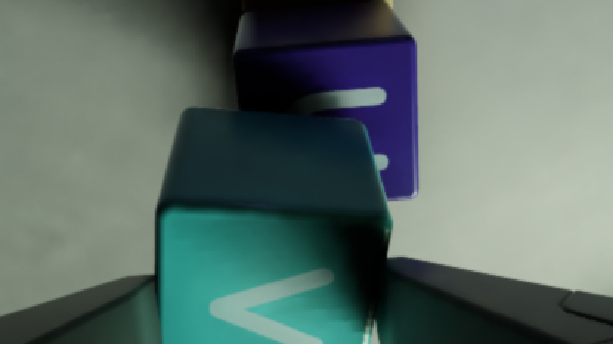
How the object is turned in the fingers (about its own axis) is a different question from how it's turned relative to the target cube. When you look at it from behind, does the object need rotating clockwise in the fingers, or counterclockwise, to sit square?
counterclockwise
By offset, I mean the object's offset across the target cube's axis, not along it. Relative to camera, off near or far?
Far
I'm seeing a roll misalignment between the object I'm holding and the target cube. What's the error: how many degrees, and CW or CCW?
11° CW
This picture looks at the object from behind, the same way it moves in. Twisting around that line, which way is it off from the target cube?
Clockwise.
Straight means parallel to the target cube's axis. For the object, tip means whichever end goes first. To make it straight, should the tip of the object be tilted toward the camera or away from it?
The tip should be tilted 4° away from the camera.
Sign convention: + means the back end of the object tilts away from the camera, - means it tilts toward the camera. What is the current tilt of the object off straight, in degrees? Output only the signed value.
+4
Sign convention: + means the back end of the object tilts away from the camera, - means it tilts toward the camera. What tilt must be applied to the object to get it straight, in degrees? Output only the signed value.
-4
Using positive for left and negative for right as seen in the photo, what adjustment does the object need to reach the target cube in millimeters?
-11.0 mm
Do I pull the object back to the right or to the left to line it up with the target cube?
right
